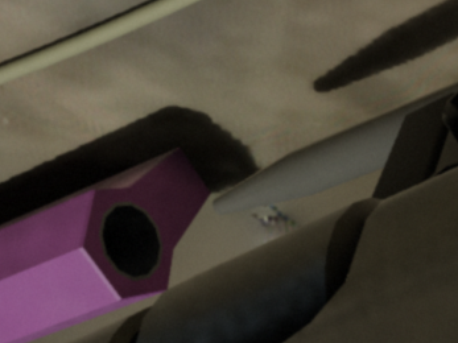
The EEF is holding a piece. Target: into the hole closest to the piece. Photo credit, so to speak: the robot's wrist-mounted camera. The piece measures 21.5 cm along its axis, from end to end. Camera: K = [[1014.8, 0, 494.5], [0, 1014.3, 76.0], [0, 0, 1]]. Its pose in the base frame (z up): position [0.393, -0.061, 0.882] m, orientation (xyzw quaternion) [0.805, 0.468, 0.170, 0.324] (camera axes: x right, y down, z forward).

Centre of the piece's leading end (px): (219, 206)
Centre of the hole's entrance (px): (132, 240)
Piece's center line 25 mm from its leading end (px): (362, 148)
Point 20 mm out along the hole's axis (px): (243, 196)
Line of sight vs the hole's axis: 47°
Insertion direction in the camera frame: [-0.86, 0.35, 0.36]
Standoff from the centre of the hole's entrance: 18 mm
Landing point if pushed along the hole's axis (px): (117, 247)
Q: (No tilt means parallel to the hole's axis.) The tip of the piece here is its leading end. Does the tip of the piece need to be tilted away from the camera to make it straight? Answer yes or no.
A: no
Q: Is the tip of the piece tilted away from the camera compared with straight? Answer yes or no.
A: yes
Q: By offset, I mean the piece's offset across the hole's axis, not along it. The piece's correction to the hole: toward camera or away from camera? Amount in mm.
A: Away from camera, 3 mm.
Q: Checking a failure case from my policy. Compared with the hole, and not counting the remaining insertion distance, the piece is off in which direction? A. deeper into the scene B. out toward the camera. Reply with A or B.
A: B
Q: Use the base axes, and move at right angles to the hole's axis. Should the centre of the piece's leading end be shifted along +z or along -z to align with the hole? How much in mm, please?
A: -z, 2 mm
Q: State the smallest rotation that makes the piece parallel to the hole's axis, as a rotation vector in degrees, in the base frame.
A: [-6, 0, -5]
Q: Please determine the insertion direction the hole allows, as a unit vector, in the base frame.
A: [0.00, -1.00, 0.00]
